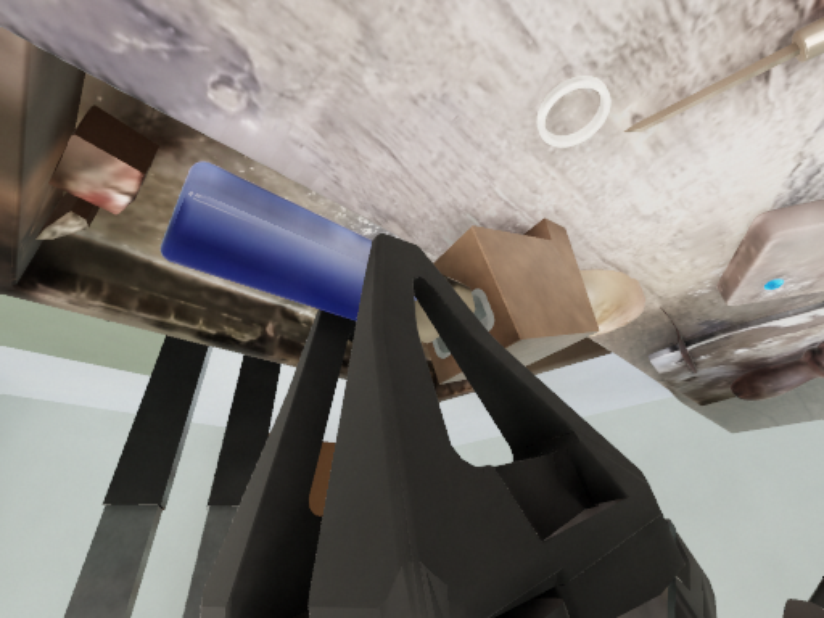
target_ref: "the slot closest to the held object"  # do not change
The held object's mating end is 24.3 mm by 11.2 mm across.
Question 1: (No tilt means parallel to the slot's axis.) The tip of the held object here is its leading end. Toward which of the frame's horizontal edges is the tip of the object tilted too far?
Toward the bottom edge

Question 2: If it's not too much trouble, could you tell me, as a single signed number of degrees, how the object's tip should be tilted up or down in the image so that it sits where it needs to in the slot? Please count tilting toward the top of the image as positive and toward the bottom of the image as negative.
+18°

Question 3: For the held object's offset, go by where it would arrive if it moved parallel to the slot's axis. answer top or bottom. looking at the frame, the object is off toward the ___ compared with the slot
top

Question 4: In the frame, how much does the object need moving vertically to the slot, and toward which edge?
3 mm, toward the bottom edge

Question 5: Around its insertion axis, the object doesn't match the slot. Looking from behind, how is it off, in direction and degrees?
Counter-clockwise by 4°

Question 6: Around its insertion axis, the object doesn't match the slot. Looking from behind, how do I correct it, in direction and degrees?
Clockwise by 4°

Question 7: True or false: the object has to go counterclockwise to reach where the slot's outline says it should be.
False.
